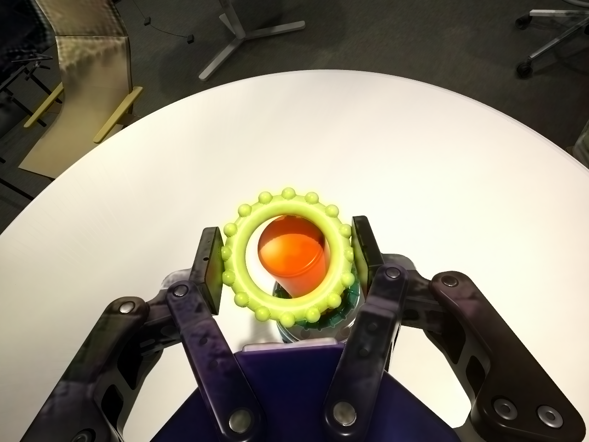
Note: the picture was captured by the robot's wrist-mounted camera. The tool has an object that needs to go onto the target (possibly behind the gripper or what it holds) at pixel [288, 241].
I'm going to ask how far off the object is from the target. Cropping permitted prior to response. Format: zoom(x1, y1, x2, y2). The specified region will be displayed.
zoom(150, 100, 400, 350)
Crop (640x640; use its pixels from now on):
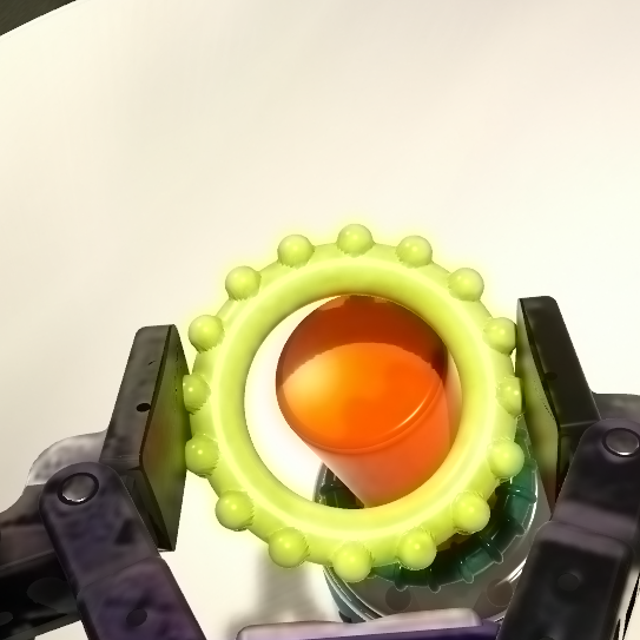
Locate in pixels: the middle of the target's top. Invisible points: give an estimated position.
(355, 362)
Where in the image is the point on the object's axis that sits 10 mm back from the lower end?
(353, 397)
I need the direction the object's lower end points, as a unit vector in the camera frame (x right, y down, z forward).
[0.01, 0.24, 0.97]
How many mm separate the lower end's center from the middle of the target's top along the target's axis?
13.2 mm
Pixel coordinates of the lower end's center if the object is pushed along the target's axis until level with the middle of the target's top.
(372, 429)
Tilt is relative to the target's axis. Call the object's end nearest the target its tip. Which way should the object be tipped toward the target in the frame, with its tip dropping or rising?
dropping
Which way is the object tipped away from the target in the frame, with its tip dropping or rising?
rising
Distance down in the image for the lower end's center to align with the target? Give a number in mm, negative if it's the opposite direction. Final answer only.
-16.4
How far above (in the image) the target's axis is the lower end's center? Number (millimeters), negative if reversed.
-16.4
